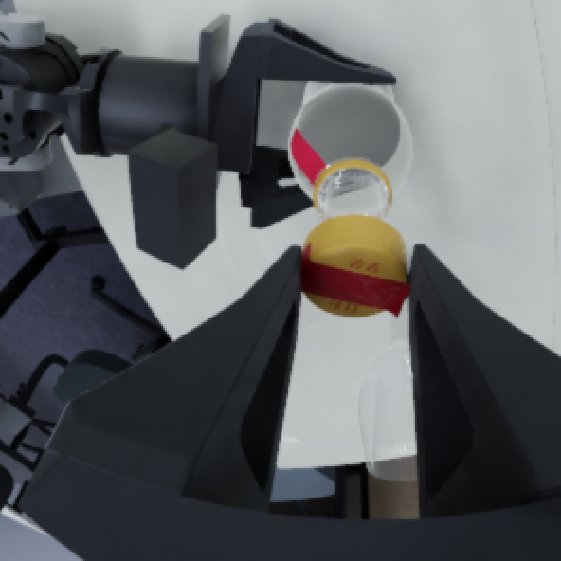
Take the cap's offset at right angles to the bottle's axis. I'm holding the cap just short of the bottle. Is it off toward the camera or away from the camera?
It's off toward the camera.
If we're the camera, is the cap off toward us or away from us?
toward us
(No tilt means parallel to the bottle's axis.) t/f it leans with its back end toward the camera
false
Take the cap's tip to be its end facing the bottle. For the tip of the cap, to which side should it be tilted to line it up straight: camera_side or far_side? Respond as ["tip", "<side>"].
["tip", "far_side"]
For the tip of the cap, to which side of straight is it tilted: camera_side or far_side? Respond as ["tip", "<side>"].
["tip", "camera_side"]
